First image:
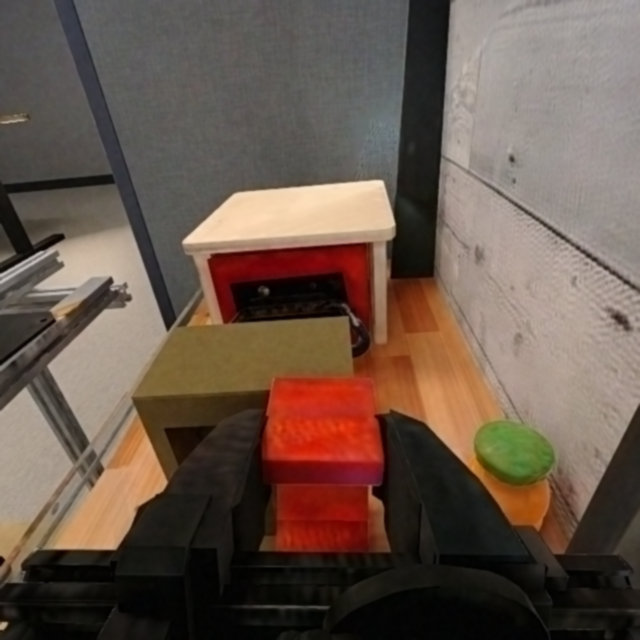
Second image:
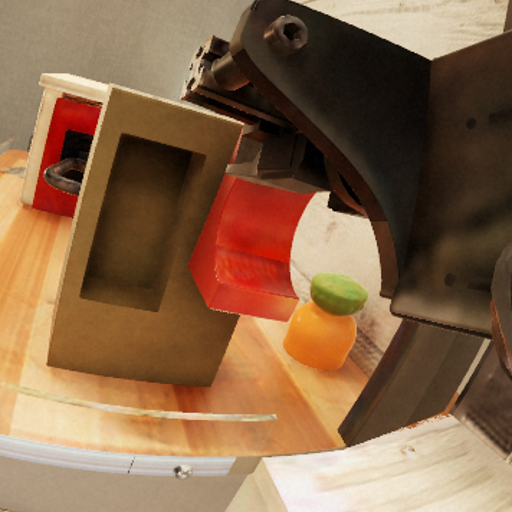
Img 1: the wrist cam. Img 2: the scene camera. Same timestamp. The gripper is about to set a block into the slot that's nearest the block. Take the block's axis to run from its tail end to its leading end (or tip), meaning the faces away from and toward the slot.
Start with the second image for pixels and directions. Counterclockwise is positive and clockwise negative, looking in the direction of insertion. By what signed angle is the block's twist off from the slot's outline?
-4°
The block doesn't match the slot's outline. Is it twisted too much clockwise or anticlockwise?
clockwise
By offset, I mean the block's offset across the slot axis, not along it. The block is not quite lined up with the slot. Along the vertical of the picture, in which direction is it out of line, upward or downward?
Upward
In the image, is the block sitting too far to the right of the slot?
Yes
